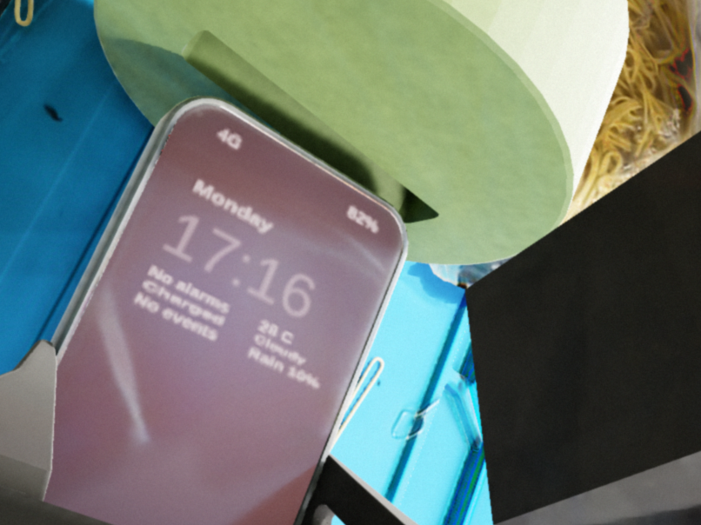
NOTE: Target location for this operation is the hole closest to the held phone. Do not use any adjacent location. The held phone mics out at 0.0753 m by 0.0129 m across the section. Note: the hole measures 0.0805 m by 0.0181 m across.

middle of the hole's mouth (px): (315, 138)
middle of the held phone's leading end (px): (304, 157)
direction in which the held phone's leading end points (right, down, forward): [0.39, -0.90, 0.18]
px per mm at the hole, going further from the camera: 1.8
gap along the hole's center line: 5.0 mm
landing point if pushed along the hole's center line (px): (312, 141)
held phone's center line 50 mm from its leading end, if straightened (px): (220, 322)
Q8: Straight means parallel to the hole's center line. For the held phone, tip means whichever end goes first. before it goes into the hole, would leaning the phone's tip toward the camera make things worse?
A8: yes
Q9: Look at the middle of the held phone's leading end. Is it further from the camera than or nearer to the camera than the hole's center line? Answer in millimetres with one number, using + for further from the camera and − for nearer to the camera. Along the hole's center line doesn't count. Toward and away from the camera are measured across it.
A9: 2.2
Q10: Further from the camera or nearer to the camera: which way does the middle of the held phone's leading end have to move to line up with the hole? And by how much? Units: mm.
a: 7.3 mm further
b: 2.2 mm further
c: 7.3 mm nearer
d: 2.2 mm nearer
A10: d
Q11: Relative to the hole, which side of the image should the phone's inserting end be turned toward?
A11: Right
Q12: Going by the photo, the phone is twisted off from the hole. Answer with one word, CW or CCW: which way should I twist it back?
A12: CW
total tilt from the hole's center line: 5°
